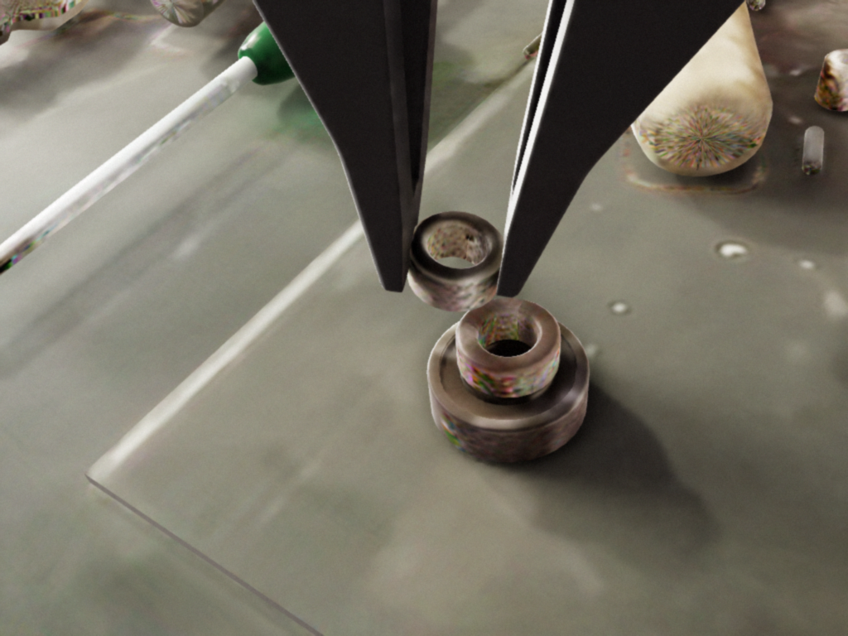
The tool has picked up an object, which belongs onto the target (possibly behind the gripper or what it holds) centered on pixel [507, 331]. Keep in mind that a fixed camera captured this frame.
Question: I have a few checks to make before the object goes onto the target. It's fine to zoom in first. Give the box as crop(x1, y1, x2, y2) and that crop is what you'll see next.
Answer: crop(240, 110, 600, 470)
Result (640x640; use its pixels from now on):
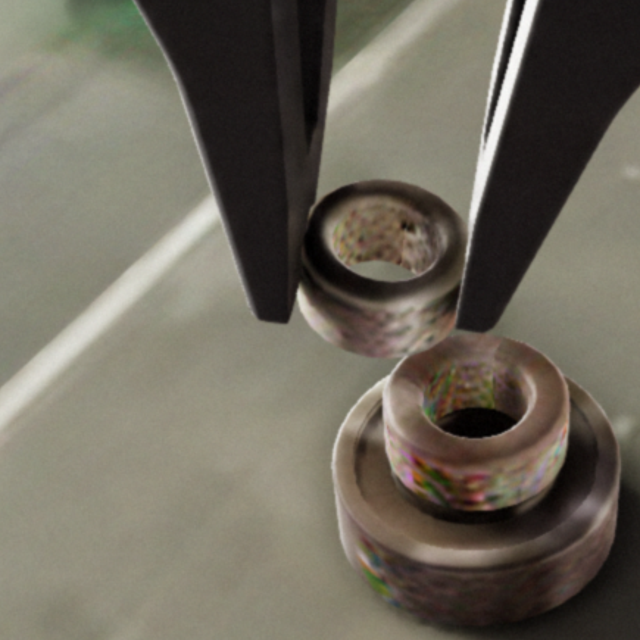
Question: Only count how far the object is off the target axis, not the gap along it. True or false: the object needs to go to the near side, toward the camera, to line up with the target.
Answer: True
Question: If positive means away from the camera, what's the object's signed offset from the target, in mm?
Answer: +1.2 mm
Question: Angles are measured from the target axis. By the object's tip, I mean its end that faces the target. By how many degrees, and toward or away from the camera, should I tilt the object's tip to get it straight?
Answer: 6 degrees, toward the camera.
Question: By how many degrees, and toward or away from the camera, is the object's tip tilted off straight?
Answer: 6 degrees, away from the camera.
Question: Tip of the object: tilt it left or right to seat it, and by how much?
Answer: Right by 8°
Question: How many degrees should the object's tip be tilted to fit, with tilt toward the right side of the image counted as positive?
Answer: 8°
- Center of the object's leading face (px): [379, 299]
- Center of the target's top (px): [475, 393]
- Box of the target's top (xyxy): [381, 328, 569, 463]
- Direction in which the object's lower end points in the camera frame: [-0.05, 0.62, 0.78]
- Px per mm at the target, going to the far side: 7.2
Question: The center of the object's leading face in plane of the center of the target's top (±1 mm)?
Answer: No
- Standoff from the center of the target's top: 12.7 mm
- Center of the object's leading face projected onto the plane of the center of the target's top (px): [386, 389]
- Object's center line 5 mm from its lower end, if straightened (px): [376, 260]
